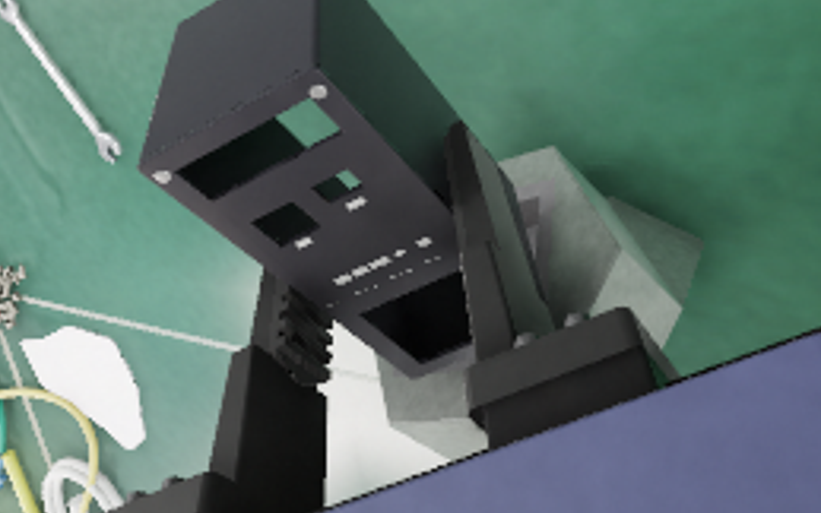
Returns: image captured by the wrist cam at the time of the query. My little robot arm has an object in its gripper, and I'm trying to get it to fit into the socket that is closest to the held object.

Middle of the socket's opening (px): (475, 275)
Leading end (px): (467, 277)
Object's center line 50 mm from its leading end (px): (364, 175)
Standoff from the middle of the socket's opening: 0.0194 m
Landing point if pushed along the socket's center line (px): (507, 309)

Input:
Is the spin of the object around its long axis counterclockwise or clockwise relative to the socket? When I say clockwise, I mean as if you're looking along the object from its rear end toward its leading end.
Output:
Counterclockwise

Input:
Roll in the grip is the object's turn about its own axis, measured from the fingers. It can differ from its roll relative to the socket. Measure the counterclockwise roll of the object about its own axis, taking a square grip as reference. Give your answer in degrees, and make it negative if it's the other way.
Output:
0

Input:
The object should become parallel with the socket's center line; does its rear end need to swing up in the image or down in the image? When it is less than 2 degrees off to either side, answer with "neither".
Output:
Down

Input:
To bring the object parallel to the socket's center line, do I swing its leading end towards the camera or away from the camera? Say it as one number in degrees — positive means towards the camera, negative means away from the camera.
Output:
7

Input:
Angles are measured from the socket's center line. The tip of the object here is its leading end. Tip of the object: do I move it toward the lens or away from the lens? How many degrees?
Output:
Toward the lens, 7°

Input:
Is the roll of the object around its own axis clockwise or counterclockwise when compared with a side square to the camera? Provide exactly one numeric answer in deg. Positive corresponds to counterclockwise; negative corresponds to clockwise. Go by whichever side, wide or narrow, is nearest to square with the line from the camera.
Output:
-29

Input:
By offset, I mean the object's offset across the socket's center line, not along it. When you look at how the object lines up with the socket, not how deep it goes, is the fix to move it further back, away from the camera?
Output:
Yes

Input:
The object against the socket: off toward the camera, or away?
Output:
toward the camera
